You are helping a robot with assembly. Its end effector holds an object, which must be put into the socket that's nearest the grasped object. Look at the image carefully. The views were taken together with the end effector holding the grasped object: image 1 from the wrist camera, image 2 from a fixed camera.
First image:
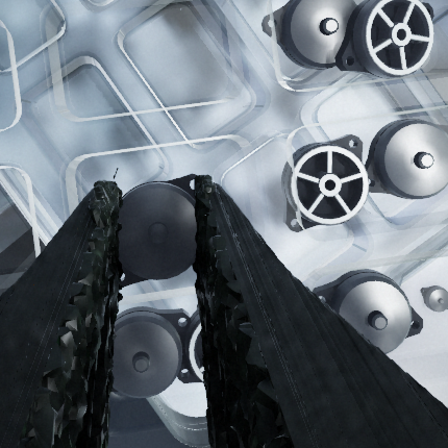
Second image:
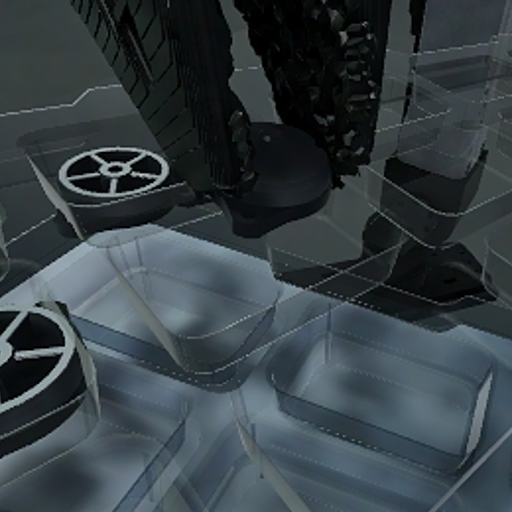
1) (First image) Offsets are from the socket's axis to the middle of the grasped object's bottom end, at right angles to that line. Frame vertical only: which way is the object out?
Toward the bottom
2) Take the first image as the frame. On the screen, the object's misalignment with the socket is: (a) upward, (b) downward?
(b) downward
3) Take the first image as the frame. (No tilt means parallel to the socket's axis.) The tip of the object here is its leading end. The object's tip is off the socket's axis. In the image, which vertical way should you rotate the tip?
Up
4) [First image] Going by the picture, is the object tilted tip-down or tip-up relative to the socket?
tip-down
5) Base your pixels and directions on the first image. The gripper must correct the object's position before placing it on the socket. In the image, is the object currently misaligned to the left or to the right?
To the left
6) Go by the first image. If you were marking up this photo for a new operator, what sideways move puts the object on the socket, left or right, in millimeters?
Right, 1.9 mm
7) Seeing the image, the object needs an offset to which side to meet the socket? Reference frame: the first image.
The right
